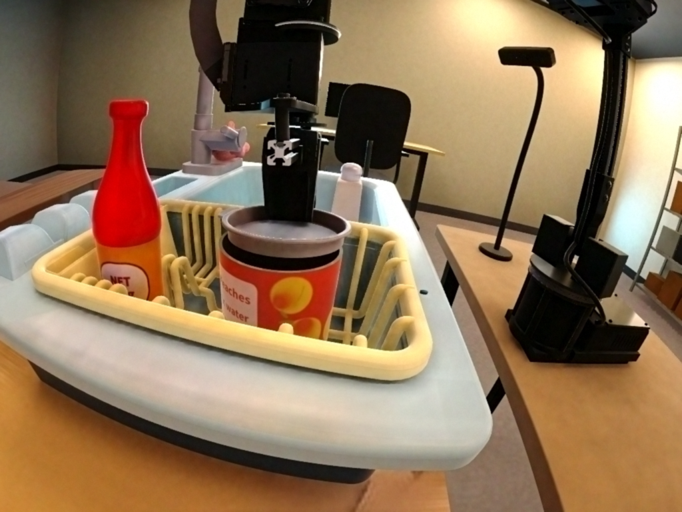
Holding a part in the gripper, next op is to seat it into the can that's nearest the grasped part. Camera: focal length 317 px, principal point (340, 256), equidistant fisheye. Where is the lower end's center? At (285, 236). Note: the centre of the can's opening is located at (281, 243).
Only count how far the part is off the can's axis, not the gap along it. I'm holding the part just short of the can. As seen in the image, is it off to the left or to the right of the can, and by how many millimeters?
To the right, 2 mm

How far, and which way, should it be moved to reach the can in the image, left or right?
2 mm left

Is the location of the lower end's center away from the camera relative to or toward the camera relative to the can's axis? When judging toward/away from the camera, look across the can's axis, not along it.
Away

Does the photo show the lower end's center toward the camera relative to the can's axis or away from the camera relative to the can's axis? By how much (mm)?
Away, 2 mm

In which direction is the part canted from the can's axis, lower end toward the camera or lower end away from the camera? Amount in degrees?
Toward, 4°

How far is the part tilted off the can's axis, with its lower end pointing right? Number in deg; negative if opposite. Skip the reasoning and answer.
1

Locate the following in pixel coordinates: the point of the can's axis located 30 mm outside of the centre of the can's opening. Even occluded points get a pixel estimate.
(286, 185)

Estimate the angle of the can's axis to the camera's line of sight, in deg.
67°

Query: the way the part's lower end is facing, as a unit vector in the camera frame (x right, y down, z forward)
[-0.12, 0.93, 0.36]

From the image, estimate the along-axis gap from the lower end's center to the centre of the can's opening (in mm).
3 mm

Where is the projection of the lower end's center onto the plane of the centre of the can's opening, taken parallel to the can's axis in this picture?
(285, 241)
